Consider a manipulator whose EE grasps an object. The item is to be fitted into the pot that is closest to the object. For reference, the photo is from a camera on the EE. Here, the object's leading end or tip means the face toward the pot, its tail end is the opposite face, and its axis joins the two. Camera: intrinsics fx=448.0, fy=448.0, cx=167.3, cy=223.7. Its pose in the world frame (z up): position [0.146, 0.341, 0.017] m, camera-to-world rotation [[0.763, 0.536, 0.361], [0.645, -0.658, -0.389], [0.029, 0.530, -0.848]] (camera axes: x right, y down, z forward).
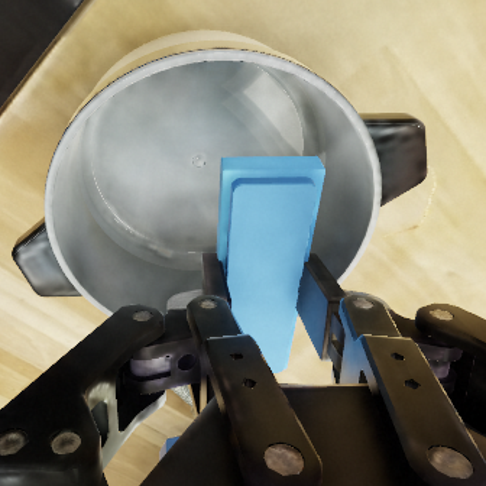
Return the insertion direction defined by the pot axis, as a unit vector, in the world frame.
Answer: [0.00, 0.00, -1.00]
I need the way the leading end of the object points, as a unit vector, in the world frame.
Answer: [0.01, 0.06, -1.00]
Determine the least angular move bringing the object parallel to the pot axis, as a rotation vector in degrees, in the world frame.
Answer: [-4, 1, 0]
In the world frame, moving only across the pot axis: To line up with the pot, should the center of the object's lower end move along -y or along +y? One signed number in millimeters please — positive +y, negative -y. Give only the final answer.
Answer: +2.0
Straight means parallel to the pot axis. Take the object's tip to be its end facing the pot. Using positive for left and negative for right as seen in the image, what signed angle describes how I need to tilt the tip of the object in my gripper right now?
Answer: 4°
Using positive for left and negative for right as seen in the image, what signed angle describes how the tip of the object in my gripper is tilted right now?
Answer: -4°
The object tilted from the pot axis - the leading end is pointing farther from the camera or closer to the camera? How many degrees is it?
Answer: Closer, 1°
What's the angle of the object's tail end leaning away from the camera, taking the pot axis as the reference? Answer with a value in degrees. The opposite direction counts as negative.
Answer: +1
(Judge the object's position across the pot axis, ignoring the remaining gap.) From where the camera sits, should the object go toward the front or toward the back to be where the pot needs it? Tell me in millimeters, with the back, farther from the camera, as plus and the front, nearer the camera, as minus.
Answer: -21.5 mm
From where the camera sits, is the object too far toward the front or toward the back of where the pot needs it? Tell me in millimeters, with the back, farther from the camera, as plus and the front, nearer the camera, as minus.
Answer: +21.5 mm
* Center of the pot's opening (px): (212, 225)
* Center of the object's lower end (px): (256, 269)
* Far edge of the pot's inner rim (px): (244, 333)
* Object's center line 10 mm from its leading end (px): (260, 286)
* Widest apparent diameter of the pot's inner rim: 323 px
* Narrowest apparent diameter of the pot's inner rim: 275 px
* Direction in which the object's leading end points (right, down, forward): [0.02, -0.56, 0.83]
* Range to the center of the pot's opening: 16.8 cm
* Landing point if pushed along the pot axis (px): (254, 261)
